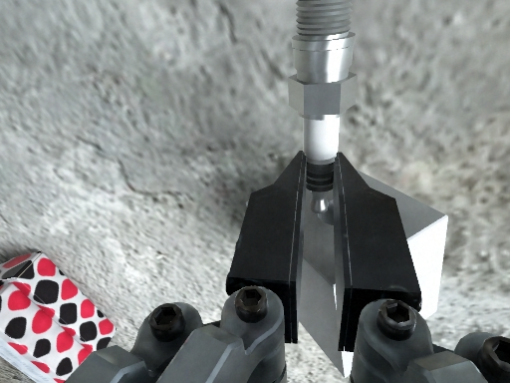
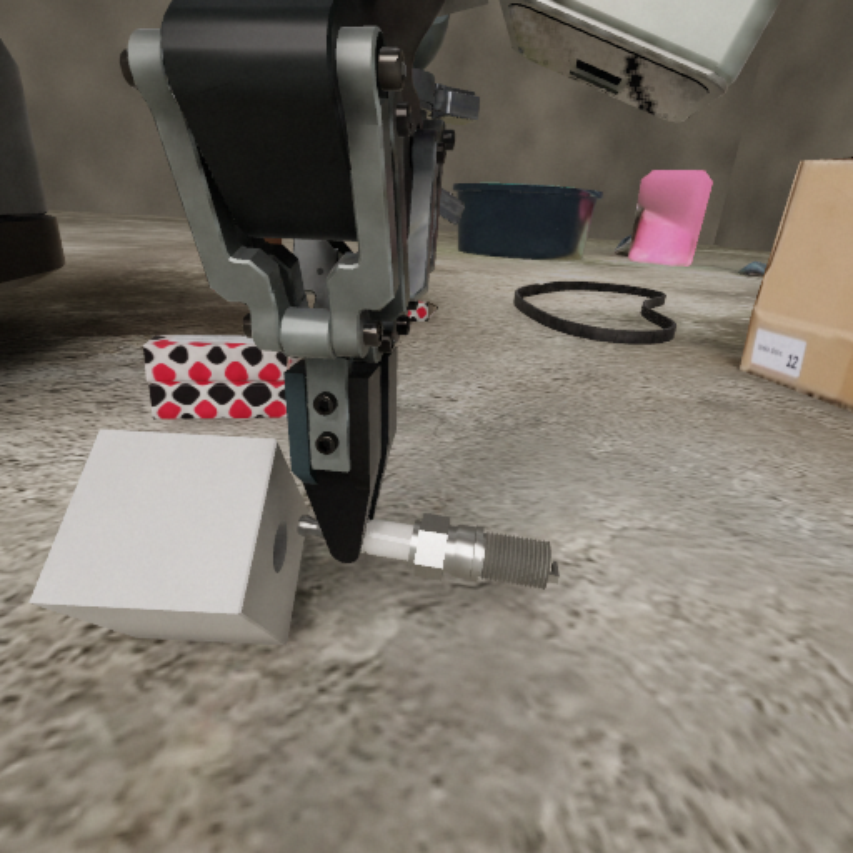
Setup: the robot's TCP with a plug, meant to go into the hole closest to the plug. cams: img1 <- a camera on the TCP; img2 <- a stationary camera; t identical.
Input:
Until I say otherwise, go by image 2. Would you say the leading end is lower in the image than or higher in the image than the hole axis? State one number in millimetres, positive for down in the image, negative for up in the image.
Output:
-6.4

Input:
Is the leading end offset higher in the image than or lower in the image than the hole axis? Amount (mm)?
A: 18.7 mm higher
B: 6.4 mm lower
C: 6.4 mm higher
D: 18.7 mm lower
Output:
C

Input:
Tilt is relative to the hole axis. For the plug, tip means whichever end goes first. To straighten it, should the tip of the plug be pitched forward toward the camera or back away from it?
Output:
The tip should be pitched forward toward the camera.

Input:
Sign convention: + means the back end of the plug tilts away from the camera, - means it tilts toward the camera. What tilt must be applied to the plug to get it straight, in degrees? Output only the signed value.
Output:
+4

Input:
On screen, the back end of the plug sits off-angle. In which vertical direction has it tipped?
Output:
Down

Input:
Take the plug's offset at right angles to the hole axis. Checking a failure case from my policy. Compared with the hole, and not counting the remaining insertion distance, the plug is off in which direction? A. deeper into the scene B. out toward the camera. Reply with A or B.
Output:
A
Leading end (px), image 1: (318,208)
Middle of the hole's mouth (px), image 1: (339,211)
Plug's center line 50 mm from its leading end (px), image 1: (322,52)
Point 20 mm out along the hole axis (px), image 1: (334,162)
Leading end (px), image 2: (300,524)
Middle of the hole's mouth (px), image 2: (280,546)
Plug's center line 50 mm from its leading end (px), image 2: (466,552)
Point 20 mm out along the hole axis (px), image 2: (349,550)
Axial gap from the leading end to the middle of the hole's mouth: 4.4 mm
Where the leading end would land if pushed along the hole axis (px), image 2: (285,524)
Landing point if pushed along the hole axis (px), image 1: (320,218)
